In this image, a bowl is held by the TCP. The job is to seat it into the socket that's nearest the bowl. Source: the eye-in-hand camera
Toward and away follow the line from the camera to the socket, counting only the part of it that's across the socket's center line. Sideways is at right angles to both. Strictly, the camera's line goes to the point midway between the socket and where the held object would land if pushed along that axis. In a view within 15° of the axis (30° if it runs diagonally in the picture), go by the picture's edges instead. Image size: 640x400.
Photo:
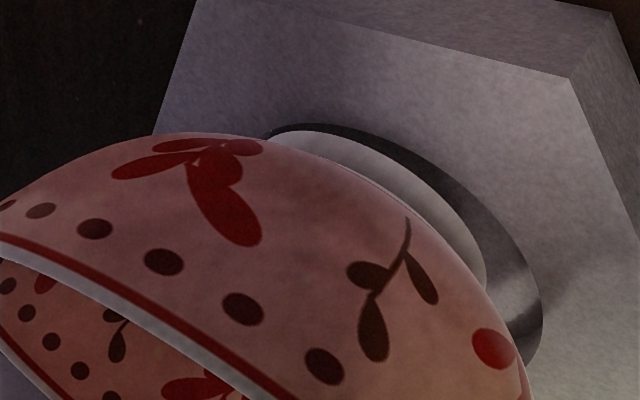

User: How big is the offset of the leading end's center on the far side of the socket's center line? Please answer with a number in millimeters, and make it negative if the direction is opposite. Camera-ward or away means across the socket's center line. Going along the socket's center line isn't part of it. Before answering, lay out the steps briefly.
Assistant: Leading end at [362, 232], socket at [373, 268]
Gap along the axis ≈ 4.7 mm
Pushed straight in, it lands at [373, 217]
Its miss has a component of 40.6 px to the near side
Scale that way ≈ 2.67 px/mm
Offset = 40.6 / 2.67 = 15.2 mm
So: -15.2
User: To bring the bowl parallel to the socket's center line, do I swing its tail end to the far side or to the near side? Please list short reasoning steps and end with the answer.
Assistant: If it were straight, the bowl would be seen about 54° from end-on
It's seen about 60° from end-on
Its tail end leans 60 - 54 = 6° to the far side, so its leading end points to the near side
So: Near side
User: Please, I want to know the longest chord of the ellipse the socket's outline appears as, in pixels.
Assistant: 355 px
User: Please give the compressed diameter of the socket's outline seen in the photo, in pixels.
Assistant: 202 px
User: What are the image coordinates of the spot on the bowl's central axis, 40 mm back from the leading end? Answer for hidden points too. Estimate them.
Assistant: [254, 388]
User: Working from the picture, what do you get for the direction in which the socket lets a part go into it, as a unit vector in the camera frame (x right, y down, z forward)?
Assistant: [0.53, -0.61, 0.59]
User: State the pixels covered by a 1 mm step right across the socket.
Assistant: 4.4
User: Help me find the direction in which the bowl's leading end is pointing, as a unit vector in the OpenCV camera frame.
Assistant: [0.52, -0.69, 0.50]
